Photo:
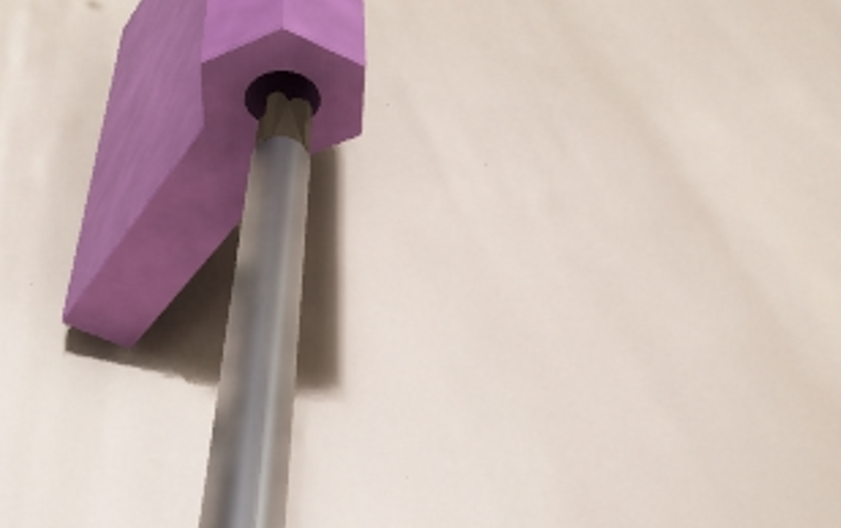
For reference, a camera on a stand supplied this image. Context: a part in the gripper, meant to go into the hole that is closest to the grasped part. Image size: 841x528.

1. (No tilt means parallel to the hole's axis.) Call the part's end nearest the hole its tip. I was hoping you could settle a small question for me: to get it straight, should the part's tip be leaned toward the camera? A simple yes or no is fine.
Yes
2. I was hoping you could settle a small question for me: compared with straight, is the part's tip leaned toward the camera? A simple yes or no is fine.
No
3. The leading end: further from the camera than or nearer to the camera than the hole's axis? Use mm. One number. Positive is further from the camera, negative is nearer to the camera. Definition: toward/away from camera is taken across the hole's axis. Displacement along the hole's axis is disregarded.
0
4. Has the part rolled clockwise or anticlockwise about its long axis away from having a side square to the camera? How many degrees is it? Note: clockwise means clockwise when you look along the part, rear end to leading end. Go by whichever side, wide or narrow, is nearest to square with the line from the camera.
13 degrees clockwise
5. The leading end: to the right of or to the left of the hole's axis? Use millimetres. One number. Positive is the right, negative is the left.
0
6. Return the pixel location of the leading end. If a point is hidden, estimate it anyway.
(286, 106)
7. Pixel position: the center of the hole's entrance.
(282, 100)
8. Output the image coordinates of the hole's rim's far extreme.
(281, 128)
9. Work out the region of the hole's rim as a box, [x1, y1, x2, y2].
[244, 70, 320, 128]
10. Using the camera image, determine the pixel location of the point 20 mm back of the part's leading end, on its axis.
(273, 224)
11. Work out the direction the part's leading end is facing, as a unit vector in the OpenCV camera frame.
[0.10, -0.47, 0.87]
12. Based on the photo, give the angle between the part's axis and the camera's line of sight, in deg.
32
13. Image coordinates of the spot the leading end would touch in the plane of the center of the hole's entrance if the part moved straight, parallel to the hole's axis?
(286, 100)
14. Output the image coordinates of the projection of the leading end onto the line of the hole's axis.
(282, 106)
